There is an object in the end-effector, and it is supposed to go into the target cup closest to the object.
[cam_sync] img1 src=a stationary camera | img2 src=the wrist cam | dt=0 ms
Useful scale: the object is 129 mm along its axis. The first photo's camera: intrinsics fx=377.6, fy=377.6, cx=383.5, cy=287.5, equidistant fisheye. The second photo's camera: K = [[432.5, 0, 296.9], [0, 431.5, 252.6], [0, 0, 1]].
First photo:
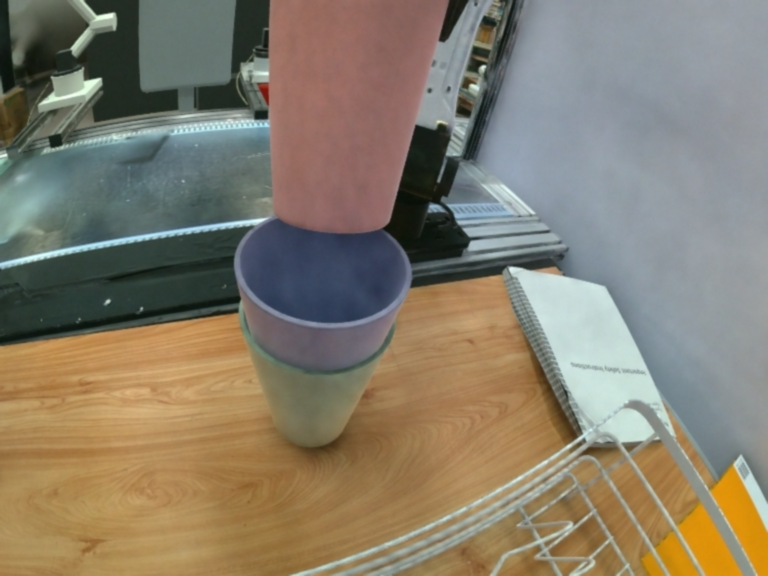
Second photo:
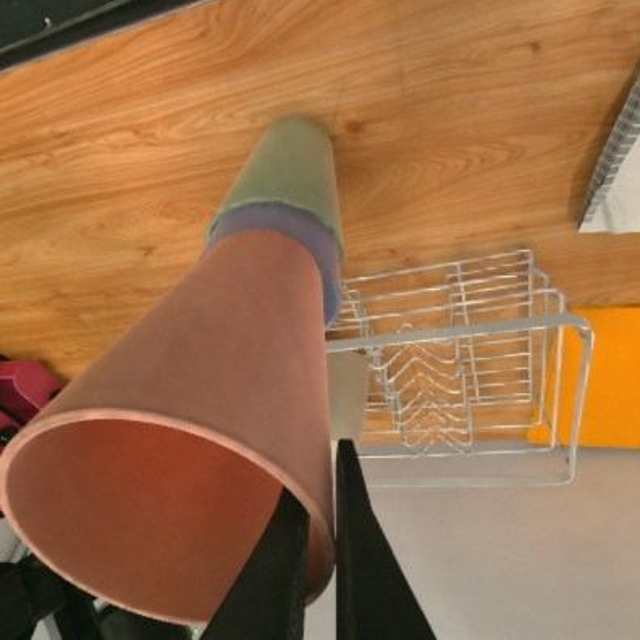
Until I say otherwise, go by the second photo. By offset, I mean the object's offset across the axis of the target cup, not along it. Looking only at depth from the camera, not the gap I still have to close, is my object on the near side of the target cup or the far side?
It's on the near side.
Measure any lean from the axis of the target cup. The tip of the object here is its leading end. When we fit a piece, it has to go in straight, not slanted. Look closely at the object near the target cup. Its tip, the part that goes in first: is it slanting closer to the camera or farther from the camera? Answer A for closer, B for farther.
B
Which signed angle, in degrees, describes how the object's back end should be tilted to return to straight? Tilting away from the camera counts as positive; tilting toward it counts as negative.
+16°
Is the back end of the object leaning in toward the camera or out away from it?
toward
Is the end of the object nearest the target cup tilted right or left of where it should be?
right
